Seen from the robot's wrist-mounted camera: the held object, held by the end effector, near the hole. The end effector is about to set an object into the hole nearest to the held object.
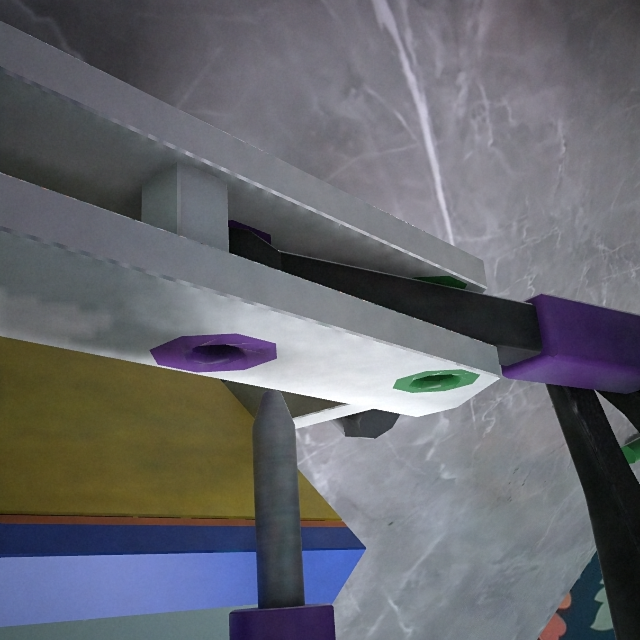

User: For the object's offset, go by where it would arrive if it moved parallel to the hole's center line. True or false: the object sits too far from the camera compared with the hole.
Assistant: True

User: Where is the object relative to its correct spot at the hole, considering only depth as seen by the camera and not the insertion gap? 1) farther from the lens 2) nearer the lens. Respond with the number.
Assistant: 1

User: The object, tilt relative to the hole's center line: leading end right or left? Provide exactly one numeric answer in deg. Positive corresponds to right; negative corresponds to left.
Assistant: 0.0

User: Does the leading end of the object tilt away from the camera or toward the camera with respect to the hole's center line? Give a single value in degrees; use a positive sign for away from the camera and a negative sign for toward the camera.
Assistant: -0.7

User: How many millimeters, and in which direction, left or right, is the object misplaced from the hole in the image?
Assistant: 7.7 mm, right
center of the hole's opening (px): (215, 354)
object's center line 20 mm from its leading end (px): (278, 540)
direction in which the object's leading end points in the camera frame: [-0.06, -0.94, 0.33]
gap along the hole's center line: 5.2 mm
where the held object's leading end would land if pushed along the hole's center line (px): (270, 356)
